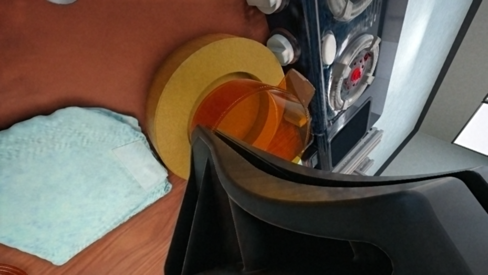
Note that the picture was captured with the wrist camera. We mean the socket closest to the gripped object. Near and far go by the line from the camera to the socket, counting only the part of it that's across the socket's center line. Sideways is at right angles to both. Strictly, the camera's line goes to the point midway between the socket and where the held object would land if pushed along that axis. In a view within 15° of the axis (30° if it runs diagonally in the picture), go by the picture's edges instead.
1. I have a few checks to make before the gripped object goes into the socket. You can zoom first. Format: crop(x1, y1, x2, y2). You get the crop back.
crop(120, 0, 320, 200)
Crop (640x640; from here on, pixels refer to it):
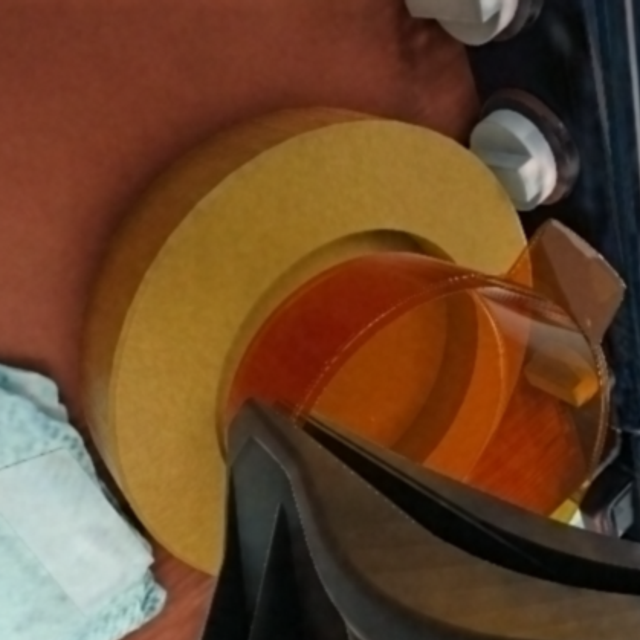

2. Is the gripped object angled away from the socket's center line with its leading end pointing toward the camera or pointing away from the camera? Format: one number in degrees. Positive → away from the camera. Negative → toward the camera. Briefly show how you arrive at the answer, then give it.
If it were straight, the gripped object would be seen about 46° from end-on
It's seen about 37° from end-on
Its back end leans 46 - 37 = 9° toward the camera, so its leading end points away from the camera
Answer: 9

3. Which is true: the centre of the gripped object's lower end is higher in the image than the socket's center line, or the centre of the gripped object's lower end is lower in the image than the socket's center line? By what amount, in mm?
lower, 2.7 mm

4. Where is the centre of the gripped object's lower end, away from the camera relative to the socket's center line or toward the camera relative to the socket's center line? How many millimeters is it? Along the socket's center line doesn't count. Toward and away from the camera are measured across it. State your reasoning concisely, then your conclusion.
Leading end at (380, 412), socket at (362, 387)
Gap along the axis ≈ 15.2 mm
Pushed straight in, it lands at (348, 388)
Its miss has a component of 10.4 px toward the camera
Scale that way ≈ 2.59 px/mm
Offset = 10.4 / 2.59 = 4.0 mm
Answer: toward, 4.0 mm
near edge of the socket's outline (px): (253, 304)
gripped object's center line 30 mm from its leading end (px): (442, 462)
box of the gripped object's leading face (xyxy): [223, 251, 505, 547]
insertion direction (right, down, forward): [-0.60, -0.47, 0.65]
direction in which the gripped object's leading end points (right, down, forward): [-0.50, -0.41, 0.77]
